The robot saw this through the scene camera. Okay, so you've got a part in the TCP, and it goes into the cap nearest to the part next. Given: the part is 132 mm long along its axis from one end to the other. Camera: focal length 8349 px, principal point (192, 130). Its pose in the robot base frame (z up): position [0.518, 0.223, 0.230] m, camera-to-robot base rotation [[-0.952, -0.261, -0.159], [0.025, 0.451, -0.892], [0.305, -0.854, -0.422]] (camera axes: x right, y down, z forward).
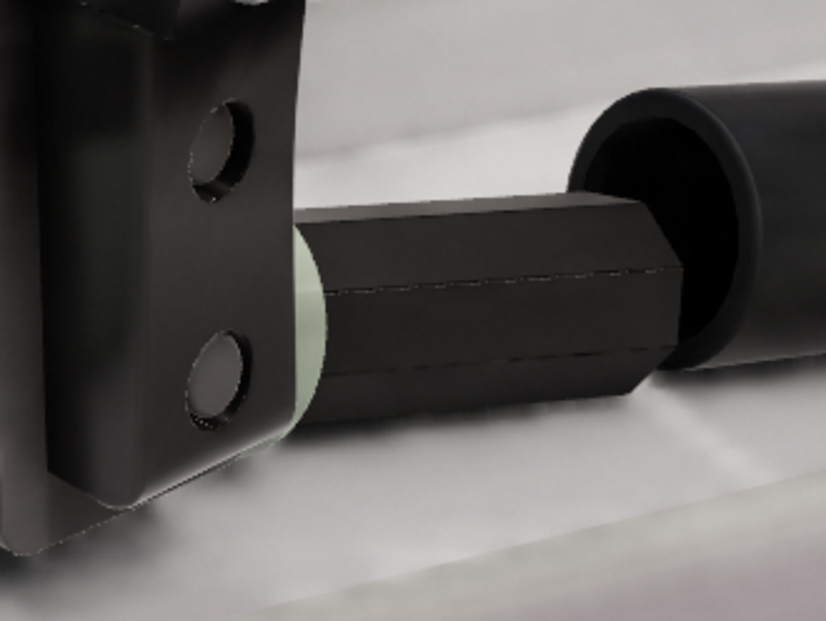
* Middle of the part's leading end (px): (605, 293)
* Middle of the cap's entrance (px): (657, 230)
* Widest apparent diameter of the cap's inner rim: 230 px
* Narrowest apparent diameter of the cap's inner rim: 159 px
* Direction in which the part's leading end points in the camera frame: [0.68, -0.03, 0.73]
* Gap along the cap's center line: 4.2 mm
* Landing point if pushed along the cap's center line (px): (651, 288)

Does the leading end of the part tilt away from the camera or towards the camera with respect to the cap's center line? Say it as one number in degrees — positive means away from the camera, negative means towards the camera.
5.8

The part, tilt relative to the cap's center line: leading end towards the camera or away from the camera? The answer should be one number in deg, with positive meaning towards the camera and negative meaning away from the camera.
-5.8

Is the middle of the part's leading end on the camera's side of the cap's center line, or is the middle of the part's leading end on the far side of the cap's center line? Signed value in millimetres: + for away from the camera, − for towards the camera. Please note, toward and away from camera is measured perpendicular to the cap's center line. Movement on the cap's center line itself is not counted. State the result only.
1.1

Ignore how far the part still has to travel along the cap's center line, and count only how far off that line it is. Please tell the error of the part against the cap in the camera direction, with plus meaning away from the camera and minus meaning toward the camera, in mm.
+1.1 mm

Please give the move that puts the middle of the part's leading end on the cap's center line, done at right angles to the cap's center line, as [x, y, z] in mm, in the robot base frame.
[0.8, -1.1, 3.7]

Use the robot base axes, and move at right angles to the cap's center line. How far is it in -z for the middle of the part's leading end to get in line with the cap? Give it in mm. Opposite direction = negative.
-3.7

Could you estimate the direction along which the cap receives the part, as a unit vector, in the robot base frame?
[-0.81, -0.59, 0.00]
